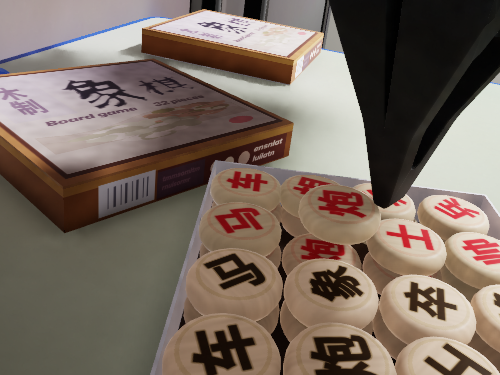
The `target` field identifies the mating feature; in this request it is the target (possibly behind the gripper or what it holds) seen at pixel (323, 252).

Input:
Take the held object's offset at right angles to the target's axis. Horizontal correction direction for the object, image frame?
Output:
left
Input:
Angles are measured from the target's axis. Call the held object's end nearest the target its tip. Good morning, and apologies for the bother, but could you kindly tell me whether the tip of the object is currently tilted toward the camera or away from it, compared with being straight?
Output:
Away
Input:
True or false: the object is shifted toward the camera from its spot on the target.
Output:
False
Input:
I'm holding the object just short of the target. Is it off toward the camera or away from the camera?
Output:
It's off away from the camera.
